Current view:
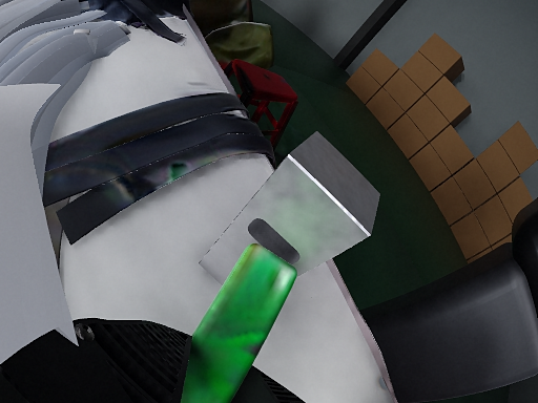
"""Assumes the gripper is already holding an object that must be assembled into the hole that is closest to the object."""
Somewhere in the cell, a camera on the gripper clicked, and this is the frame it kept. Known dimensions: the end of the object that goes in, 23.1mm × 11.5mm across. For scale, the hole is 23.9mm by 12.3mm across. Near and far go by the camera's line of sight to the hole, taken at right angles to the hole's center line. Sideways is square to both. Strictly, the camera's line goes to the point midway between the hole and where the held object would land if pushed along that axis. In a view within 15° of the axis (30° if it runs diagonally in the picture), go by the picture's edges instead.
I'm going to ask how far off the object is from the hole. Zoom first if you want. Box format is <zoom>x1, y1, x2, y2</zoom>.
<zoom>160, 130, 410, 380</zoom>
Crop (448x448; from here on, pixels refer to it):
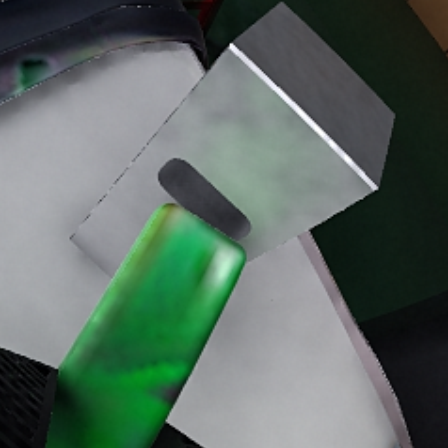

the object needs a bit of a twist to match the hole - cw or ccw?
cw

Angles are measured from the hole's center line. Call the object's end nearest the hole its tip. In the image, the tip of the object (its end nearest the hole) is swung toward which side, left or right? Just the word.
left

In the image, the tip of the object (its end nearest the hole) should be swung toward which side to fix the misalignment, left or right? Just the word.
right

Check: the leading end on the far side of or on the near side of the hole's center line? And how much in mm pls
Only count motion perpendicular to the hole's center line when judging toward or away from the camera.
far side, 4.0 mm

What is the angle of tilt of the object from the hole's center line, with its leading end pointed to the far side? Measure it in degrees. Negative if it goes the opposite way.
-14

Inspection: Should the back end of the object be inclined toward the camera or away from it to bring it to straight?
The back end should be inclined 14° toward the camera.

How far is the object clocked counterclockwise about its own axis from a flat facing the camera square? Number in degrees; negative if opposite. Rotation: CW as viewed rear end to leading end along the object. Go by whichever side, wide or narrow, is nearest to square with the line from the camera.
-9

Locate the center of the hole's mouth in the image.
[203, 202]

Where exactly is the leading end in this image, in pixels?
[204, 227]

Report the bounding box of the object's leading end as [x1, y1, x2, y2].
[162, 198, 248, 253]

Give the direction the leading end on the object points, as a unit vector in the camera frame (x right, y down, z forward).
[0.45, -0.69, 0.56]

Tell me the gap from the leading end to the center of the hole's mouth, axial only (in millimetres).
2.2 mm

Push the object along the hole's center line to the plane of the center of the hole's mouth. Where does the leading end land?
[209, 220]

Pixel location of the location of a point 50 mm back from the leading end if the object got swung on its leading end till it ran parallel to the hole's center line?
[64, 412]
